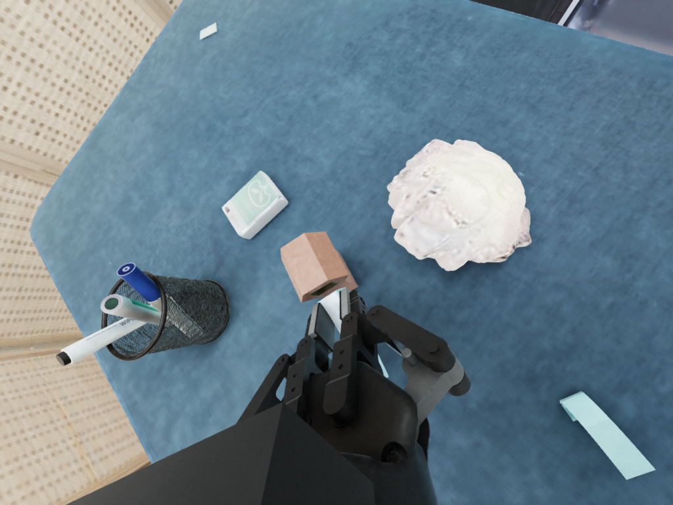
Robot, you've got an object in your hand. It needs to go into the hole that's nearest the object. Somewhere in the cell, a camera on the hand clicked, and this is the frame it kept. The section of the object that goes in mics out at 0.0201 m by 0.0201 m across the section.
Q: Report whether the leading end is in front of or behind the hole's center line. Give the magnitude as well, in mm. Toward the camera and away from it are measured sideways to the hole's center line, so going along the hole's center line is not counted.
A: Hard to tell from this view: somewhere between 13.0 mm in front and 4.0 mm behind. A closer look or another angle would help.
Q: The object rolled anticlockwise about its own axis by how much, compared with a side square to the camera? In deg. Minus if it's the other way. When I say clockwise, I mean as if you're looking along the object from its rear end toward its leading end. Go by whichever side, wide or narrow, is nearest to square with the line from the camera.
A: 30
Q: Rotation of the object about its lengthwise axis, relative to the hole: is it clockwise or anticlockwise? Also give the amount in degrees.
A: Anticlockwise, 13 deg
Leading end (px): (332, 293)
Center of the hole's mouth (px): (324, 289)
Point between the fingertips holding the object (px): (337, 309)
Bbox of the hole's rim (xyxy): [309, 282, 338, 295]
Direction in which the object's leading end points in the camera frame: [-0.44, -0.85, 0.29]
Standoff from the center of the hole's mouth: 6.5 mm
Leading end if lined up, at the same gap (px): (328, 295)
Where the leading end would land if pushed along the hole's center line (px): (328, 286)
